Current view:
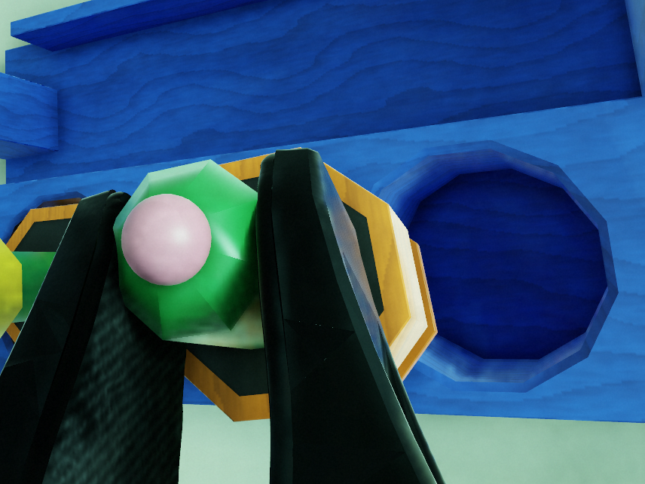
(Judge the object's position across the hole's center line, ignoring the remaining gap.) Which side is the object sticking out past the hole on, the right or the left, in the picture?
left

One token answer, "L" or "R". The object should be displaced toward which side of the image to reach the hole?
R

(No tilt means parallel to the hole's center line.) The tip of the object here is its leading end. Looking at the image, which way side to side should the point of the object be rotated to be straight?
Right

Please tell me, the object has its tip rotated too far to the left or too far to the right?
Too far to the left.

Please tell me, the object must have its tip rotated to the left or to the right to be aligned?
To the right.

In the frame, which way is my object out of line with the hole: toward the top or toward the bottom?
bottom

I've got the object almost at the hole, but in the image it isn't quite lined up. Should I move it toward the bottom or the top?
top

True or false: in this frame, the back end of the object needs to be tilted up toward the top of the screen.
False

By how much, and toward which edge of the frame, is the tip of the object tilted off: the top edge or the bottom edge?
8° toward the bottom edge
